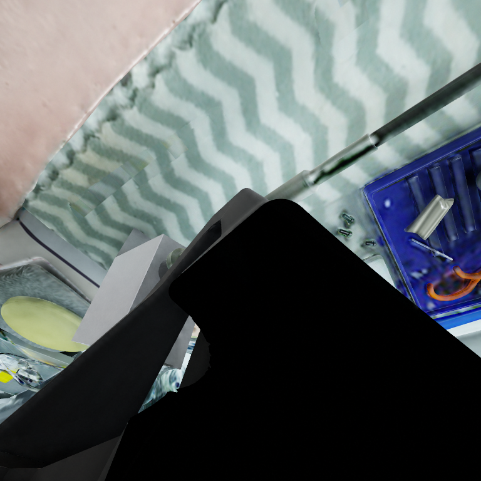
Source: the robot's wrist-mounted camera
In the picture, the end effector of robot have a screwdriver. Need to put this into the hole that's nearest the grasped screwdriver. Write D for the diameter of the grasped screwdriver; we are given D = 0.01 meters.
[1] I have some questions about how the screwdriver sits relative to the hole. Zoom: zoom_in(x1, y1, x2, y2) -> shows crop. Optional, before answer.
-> zoom_in(130, 200, 230, 300)
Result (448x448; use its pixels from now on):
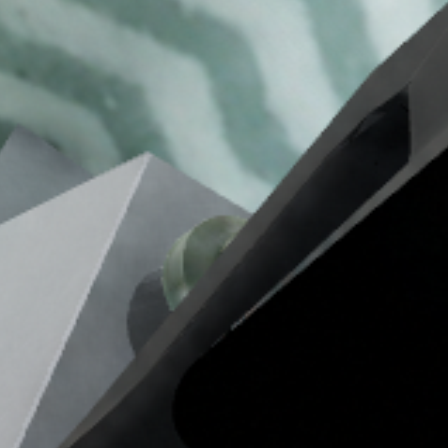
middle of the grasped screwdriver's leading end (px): (213, 288)
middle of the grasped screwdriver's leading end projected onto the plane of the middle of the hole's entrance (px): (172, 300)
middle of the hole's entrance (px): (188, 323)
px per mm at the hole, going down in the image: 11.4
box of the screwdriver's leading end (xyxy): [156, 231, 265, 347]
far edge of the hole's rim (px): (243, 308)

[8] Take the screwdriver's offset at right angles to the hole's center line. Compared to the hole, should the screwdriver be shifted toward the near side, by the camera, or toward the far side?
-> Toward the far side, 0.9 mm.

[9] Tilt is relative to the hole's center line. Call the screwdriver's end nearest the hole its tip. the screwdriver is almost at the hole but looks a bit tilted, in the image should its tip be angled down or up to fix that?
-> its tip should be angled up.
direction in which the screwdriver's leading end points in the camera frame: [-0.66, 0.38, 0.65]
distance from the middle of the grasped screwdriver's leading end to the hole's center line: 2.5 mm
